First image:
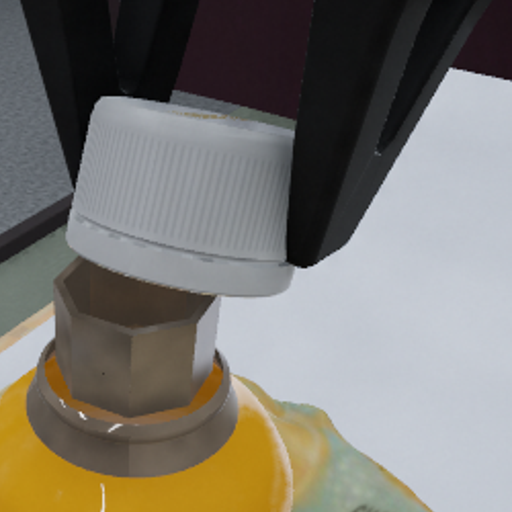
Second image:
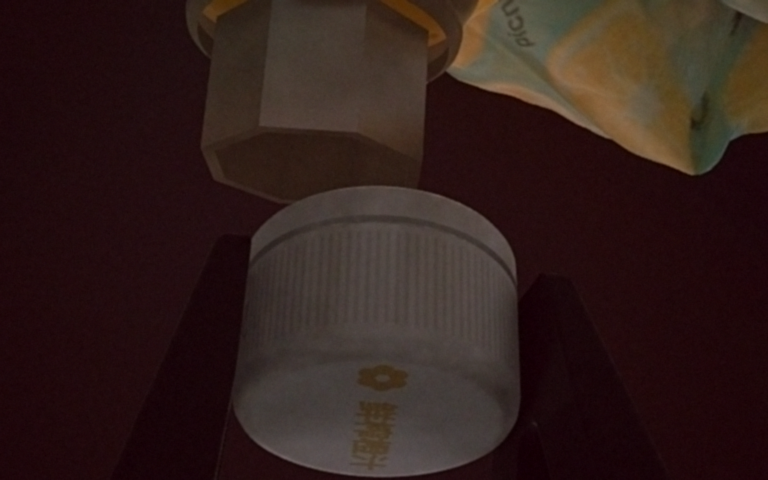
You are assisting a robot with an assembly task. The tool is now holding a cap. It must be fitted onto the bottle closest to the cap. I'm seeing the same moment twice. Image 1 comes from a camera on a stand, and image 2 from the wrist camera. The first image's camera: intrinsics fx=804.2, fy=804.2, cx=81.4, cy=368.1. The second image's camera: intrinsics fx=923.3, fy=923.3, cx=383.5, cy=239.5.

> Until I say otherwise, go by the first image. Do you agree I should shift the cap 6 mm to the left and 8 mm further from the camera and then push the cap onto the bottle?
Not yet. Tilt the cap's rear end 8.8° to the left and 18.8° nearer to the camera, pivoting on its leading end. Then make that move, and guide it straight on.
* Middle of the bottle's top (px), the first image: (137, 284)
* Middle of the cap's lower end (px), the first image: (176, 260)
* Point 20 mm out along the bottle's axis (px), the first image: (142, 163)
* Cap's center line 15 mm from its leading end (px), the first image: (202, 150)
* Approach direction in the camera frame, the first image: [0.01, 0.77, 0.64]
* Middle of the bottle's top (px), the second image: (313, 171)
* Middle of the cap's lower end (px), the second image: (380, 272)
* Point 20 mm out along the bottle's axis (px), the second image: (298, 345)
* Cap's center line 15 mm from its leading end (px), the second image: (376, 387)
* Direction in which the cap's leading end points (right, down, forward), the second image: [0.02, -0.79, 0.61]
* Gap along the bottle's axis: 10 mm
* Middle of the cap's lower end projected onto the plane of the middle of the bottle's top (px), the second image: (385, 192)
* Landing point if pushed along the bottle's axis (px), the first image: (172, 318)
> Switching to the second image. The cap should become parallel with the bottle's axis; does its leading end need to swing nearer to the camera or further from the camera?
Nearer
